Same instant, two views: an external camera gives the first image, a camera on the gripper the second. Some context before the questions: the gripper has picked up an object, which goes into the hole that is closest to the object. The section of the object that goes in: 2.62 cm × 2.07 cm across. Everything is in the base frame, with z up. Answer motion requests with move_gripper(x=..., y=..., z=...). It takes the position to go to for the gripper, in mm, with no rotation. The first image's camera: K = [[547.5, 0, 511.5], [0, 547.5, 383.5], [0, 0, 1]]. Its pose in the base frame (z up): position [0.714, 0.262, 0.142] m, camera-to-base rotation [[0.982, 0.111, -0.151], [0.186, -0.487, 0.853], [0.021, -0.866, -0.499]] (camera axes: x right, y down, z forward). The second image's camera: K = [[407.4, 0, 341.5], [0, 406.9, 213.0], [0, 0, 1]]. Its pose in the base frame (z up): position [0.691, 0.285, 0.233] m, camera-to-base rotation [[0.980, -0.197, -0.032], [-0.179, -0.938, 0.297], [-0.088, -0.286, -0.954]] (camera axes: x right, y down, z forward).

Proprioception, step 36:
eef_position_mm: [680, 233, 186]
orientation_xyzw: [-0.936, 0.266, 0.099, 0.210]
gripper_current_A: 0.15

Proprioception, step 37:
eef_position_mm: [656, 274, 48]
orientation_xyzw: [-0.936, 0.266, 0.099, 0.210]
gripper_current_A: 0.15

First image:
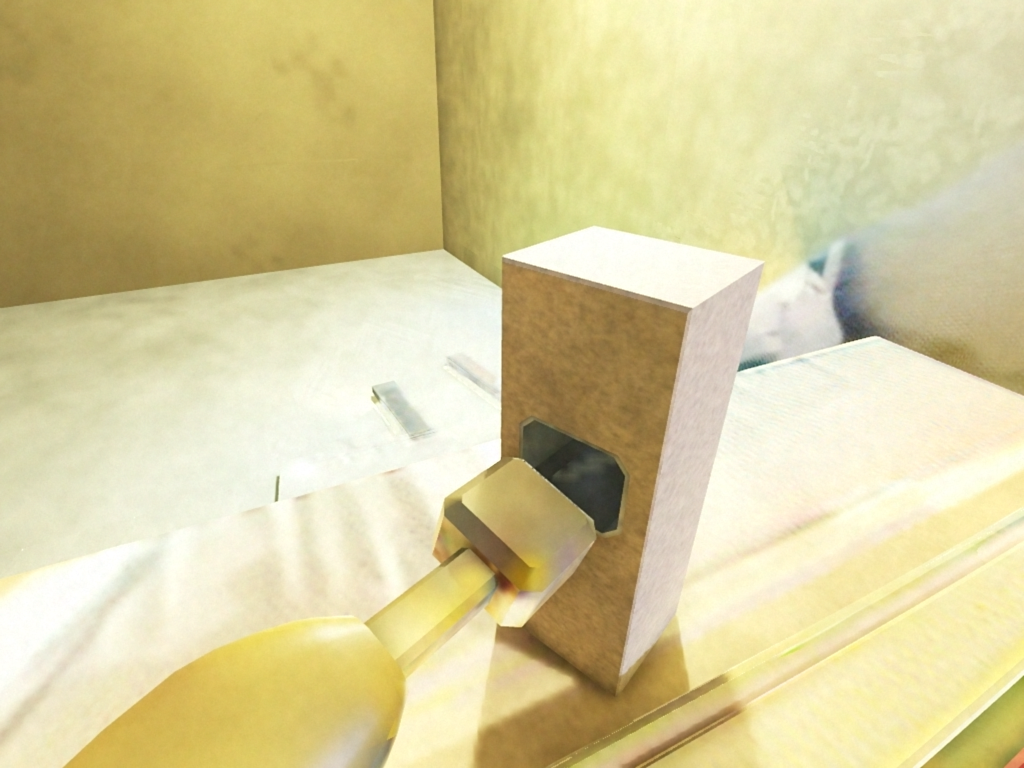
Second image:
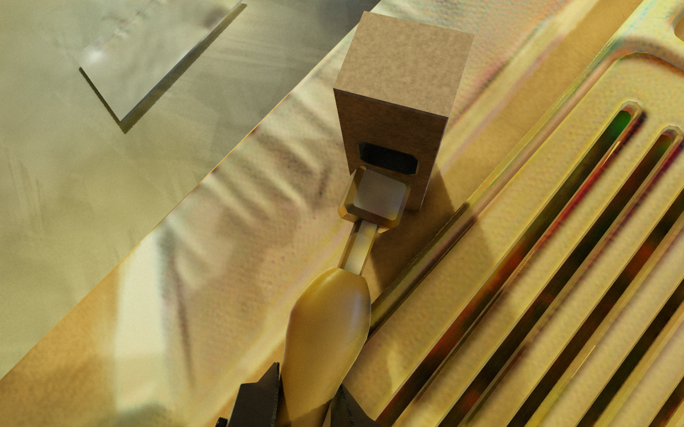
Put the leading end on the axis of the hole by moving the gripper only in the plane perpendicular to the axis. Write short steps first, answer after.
Now at [656, 274, 48]
Move by [0, 0, 5]
x: 656 + 0 = 656
y: 274 + 0 = 274
z: 48 + 5 = 53
Answer: move_gripper(x=656, y=274, z=53)

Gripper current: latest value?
0.15 A
